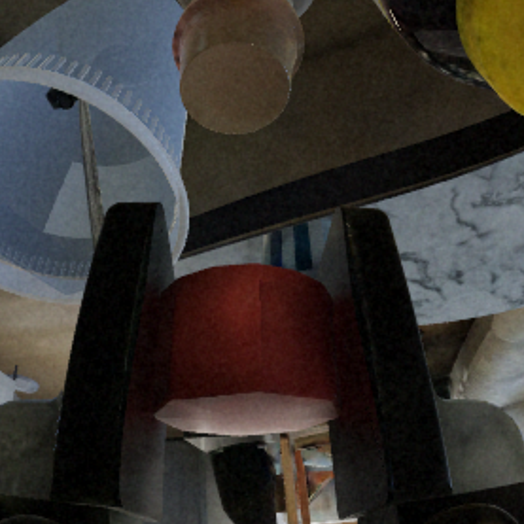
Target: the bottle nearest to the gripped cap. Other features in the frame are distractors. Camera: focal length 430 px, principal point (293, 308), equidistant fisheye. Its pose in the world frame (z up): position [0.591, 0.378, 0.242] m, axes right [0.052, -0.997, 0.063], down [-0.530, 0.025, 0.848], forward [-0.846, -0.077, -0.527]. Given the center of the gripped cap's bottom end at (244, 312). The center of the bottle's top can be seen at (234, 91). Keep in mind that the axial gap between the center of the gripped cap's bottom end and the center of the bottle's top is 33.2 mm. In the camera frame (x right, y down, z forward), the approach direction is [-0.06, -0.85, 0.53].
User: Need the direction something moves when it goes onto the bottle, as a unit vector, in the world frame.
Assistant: [0.00, 0.00, -1.00]
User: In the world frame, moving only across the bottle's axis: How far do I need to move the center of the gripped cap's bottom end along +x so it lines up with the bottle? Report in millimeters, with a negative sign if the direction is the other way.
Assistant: 14.7
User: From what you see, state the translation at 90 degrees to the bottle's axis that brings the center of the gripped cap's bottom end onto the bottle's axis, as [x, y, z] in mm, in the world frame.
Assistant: [14.7, 1.6, 0.0]
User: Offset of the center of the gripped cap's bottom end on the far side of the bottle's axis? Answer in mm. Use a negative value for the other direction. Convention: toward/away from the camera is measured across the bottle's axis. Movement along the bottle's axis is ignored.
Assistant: 14.6
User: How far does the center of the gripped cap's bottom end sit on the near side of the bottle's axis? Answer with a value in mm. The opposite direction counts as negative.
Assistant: -14.6
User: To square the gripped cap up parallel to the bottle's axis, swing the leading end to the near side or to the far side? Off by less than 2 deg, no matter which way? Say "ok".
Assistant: far side
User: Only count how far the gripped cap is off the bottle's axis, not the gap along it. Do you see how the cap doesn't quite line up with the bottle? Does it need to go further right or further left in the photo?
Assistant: It needs to go further left.
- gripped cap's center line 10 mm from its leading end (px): (246, 383)
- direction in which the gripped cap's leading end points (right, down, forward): [-0.06, -0.89, 0.45]
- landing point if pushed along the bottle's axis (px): (246, 159)
